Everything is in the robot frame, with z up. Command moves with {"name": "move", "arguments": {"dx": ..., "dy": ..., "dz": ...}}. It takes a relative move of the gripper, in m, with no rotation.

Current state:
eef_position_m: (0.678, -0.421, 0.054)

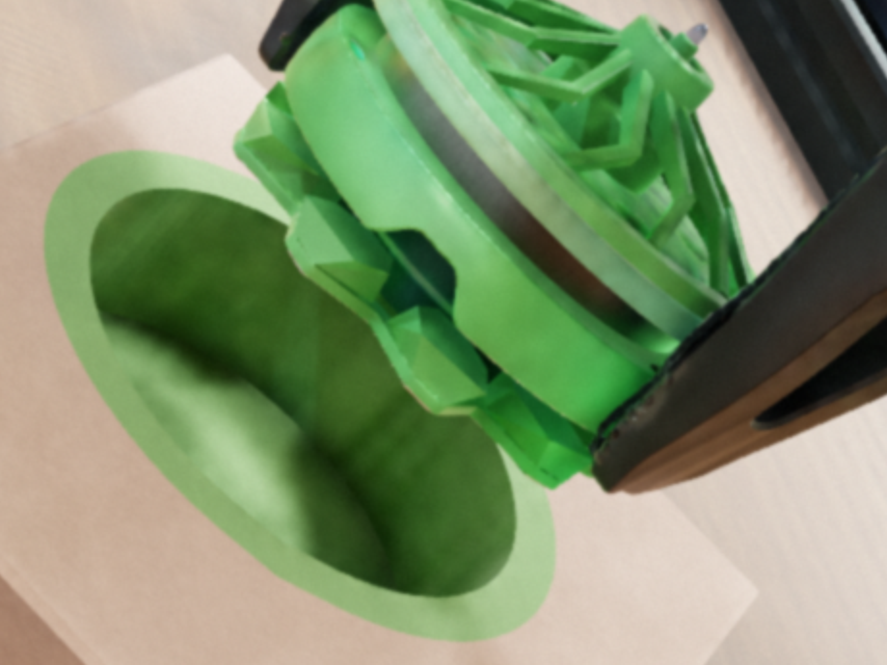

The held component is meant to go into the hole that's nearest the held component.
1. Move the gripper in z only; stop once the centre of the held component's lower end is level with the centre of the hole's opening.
{"name": "move", "arguments": {"dx": 0.000, "dy": 0.000, "dz": -0.013}}
